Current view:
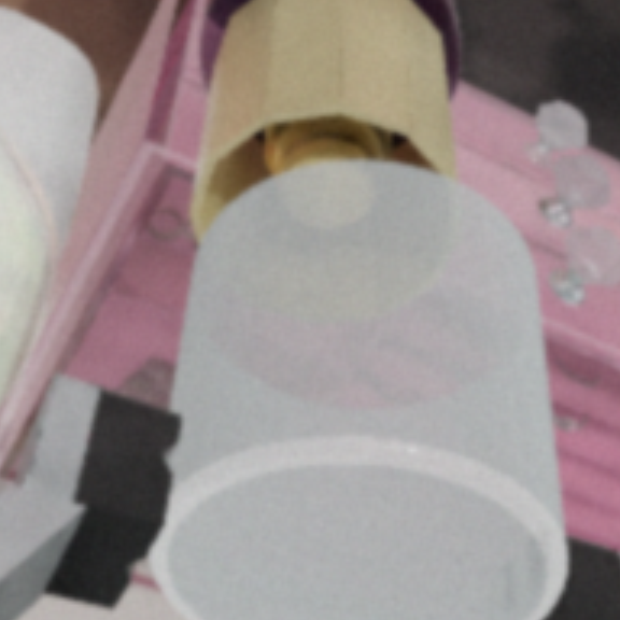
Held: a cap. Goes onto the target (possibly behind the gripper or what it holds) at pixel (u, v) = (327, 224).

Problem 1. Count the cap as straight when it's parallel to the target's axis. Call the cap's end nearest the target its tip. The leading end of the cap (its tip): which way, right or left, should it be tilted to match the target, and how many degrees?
Left, 2°
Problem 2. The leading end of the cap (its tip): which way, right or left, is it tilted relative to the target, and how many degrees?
Right, 2°
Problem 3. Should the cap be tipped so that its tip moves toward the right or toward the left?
Its tip should move toward the left.
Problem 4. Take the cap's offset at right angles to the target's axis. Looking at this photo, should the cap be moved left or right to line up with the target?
It should be moved left.
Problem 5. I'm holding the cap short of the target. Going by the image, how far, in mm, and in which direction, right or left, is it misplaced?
5.5 mm, right
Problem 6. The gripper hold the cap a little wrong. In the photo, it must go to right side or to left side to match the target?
Left side
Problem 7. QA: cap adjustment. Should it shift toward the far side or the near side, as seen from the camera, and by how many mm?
Far side, 3.0 mm
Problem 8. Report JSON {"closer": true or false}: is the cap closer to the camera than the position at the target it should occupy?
{"closer": true}
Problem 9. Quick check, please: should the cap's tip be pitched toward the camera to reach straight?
No
